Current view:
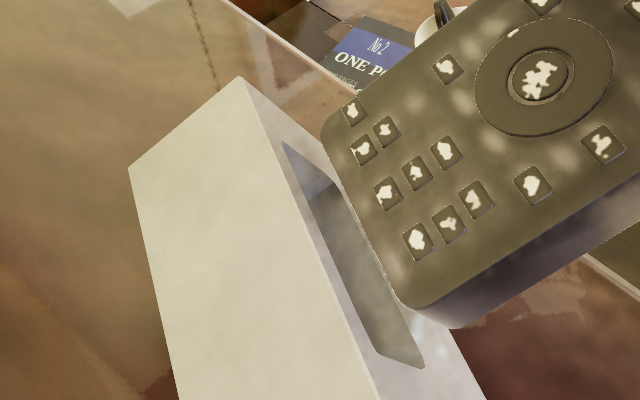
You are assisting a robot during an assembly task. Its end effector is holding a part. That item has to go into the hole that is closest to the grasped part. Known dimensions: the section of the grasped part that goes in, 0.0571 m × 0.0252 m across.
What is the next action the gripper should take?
Move the part 3 mm nearer to the camera. Then slide it straight in.
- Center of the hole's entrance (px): [351, 249]
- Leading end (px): [376, 228]
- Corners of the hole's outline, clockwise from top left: [278, 137], [335, 180], [430, 373], [374, 352]
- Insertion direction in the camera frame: [-0.78, 0.57, 0.26]
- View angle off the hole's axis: 74.4°
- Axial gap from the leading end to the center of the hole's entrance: 7 mm
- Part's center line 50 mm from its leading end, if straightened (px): [563, 100]
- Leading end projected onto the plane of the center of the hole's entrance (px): [352, 245]
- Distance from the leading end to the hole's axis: 3 mm
